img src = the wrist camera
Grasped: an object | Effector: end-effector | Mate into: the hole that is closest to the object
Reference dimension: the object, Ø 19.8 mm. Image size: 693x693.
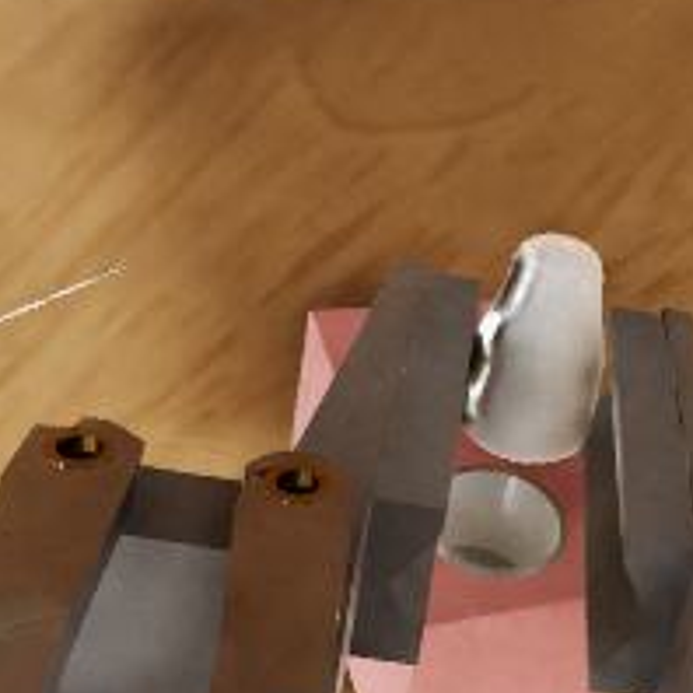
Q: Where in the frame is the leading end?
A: [520, 427]

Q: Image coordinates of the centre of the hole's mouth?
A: [494, 519]

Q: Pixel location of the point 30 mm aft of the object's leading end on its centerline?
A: [566, 250]

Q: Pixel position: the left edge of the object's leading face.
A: [456, 410]

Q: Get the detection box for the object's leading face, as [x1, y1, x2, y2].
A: [455, 389, 584, 468]

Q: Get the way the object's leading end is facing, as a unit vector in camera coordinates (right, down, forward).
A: [-0.24, 0.83, 0.50]

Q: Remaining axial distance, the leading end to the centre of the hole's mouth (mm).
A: 16.5 mm

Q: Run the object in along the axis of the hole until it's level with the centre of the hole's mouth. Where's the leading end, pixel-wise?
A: [497, 504]

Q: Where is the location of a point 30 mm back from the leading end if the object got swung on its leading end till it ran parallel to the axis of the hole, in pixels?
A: [569, 263]

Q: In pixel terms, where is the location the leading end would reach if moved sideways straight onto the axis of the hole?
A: [517, 442]

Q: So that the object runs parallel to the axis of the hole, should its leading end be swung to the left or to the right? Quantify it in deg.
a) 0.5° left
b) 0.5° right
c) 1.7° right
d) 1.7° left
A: d

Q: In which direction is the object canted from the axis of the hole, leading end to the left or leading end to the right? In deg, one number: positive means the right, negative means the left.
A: +1.7

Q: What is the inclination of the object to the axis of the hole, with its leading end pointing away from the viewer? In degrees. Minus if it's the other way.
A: -6.2

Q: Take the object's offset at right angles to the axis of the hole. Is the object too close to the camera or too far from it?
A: Too far

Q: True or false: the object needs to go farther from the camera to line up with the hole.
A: False
